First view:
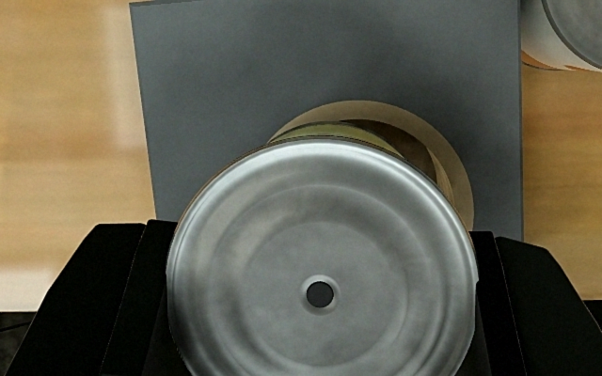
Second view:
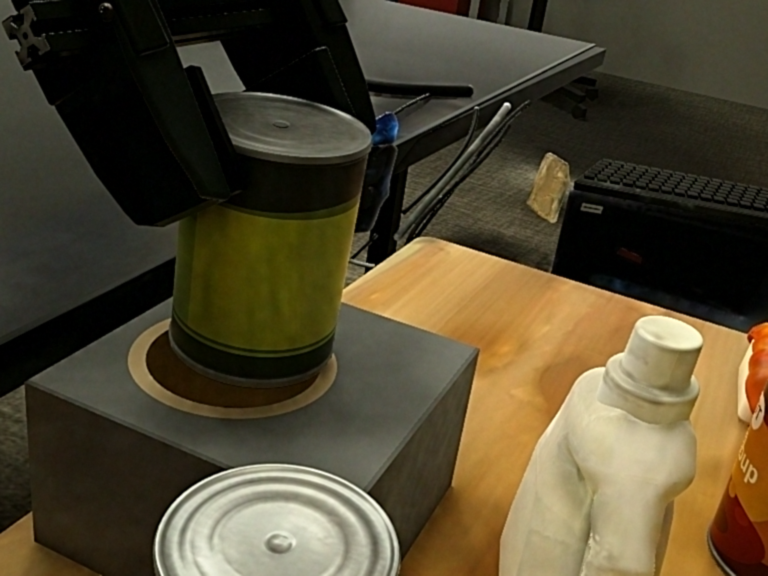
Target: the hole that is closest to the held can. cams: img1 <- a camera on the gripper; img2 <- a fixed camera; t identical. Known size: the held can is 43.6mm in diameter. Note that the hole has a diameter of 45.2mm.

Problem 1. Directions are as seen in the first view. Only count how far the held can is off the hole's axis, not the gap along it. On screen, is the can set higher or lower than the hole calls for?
higher
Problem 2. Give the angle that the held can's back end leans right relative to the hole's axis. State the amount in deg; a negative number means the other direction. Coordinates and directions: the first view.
+0.5
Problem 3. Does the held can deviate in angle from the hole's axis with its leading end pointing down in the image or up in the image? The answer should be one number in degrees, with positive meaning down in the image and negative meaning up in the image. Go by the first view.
+3.6
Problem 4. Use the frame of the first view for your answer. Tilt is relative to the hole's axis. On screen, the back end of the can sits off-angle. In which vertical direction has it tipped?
Up
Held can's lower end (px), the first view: (328, 216)
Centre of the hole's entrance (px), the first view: (356, 216)
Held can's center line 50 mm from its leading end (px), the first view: (322, 275)
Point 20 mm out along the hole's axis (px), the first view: (357, 240)
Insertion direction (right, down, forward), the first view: [0.07, -0.20, 0.98]
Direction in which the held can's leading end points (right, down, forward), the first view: [0.06, -0.14, 0.99]
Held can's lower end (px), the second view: (252, 340)
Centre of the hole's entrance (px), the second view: (234, 358)
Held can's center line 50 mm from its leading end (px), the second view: (275, 165)
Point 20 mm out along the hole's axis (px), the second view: (239, 290)
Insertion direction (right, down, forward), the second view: [-0.13, 0.89, 0.44]
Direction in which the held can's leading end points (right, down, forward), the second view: [-0.18, 0.86, 0.47]
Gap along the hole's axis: 3.0 mm
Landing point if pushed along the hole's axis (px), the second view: (251, 349)
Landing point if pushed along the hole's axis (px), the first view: (329, 213)
